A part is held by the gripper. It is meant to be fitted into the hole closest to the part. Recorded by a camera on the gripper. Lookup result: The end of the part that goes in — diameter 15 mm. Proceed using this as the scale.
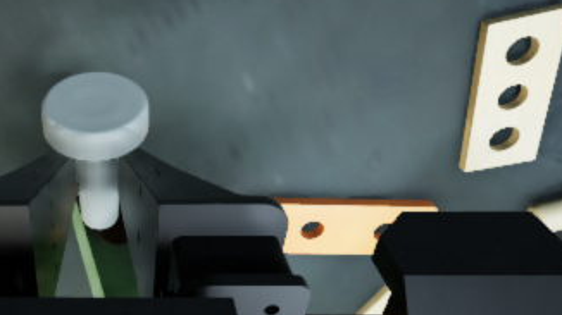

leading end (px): (99, 215)
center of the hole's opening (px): (117, 226)
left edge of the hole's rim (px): (97, 226)
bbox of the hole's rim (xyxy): [97, 210, 138, 243]
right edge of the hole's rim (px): (138, 226)
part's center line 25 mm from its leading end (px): (97, 168)
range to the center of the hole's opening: 20.5 cm
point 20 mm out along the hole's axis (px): (118, 193)
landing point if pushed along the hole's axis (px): (100, 223)
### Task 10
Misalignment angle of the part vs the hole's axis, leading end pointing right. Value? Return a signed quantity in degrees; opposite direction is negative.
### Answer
0
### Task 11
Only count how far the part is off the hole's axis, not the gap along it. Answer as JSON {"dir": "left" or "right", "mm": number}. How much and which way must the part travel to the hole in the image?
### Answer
{"dir": "right", "mm": 6.7}
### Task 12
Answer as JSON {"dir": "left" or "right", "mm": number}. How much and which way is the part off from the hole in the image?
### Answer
{"dir": "left", "mm": 6.7}
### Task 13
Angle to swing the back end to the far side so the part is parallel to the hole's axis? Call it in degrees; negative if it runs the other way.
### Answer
-3
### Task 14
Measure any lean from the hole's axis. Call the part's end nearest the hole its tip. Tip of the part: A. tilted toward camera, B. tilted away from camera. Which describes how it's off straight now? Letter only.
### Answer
A
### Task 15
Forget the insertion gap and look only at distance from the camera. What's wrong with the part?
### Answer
Too far from the camera.
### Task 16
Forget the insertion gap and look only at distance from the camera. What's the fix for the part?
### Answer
Move it toward the camera.
